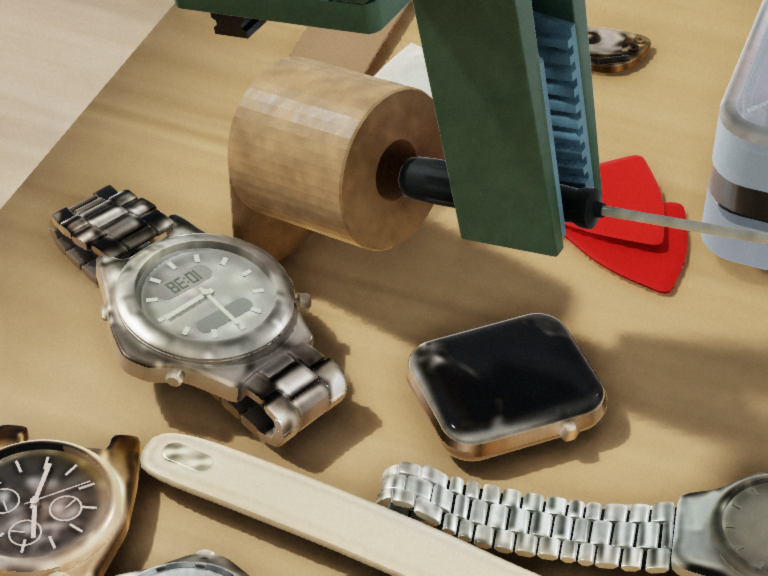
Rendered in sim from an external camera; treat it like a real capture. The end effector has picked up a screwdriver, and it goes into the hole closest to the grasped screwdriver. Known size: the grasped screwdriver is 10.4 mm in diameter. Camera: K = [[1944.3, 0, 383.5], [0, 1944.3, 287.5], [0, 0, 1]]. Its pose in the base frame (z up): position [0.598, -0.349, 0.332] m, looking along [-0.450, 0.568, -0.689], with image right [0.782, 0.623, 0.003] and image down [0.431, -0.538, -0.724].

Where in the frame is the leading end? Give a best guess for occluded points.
(405, 176)
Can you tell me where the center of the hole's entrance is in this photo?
(396, 170)
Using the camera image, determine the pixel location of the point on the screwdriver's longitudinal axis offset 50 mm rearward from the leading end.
(603, 210)
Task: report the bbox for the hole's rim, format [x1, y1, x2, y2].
[375, 139, 416, 201]
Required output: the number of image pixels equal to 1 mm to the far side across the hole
2.6
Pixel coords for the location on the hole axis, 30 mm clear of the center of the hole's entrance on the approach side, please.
(499, 202)
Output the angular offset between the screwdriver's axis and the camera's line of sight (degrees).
61°
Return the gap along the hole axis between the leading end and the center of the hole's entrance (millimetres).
3.2 mm
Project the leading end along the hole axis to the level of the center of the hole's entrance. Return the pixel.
(395, 173)
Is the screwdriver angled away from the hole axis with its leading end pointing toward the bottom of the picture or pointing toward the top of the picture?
Down
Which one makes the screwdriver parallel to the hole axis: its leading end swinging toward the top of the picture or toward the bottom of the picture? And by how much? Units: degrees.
Up, 7°
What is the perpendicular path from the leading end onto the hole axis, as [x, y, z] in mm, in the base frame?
[-0.1, 0.6, 0.4]
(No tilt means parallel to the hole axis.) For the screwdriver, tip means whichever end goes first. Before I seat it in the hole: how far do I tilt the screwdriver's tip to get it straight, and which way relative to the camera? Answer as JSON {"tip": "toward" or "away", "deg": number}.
{"tip": "away", "deg": 7}
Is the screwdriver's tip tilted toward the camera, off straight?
Yes.
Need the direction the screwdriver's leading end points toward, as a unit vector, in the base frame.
[-0.96, -0.17, -0.21]
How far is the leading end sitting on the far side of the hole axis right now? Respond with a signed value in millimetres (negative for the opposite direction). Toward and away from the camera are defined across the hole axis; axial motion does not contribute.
-0.2
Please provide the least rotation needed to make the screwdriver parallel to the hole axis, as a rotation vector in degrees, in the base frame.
[2, 0, -10]
